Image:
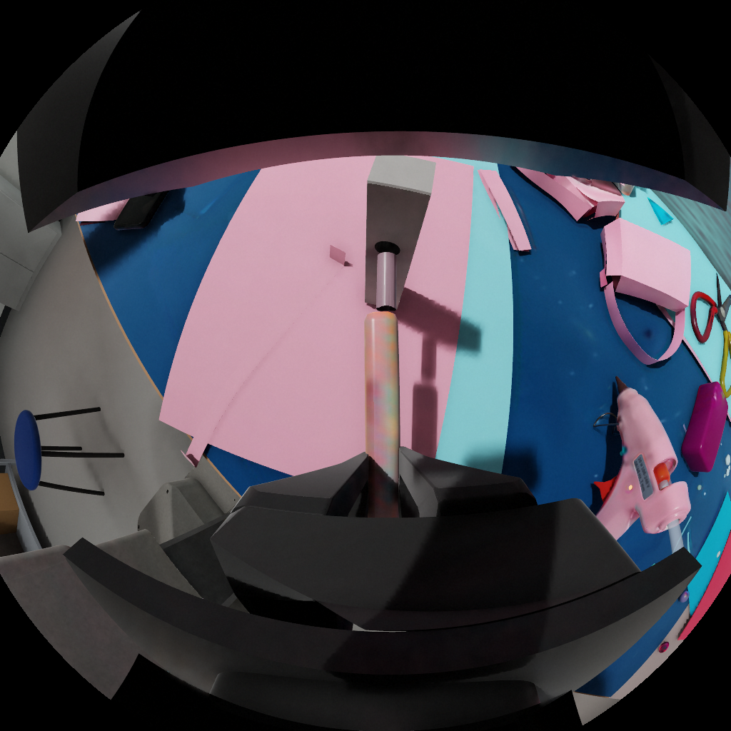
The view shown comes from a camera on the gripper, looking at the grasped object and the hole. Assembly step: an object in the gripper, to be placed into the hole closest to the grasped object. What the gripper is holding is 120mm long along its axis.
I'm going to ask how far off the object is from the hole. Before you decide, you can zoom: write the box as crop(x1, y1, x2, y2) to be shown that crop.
crop(320, 210, 440, 330)
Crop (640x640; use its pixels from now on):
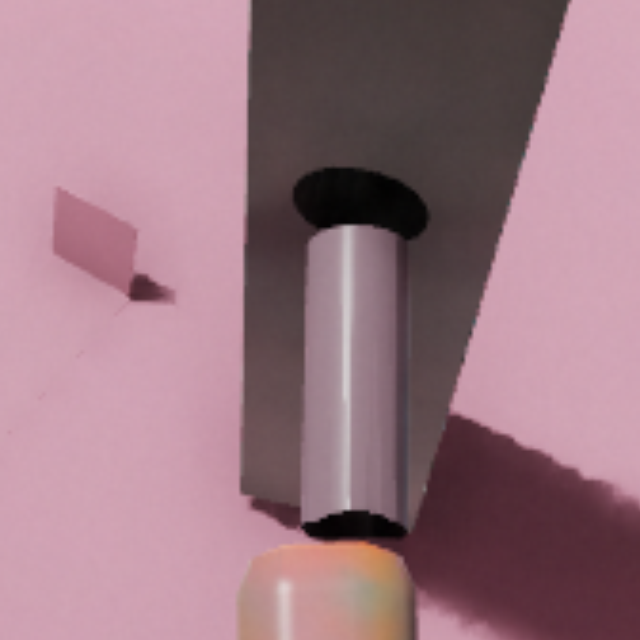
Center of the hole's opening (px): [360, 207]
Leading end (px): [357, 246]
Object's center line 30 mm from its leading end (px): [366, 576]
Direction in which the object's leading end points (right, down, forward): [0.00, -1.00, 0.10]
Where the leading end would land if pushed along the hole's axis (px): [366, 210]

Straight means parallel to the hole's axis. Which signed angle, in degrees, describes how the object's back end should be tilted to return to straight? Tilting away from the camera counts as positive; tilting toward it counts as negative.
-4.8°

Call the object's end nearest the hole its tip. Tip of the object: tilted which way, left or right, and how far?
13.4° to the left

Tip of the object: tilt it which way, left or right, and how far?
13.4° to the right
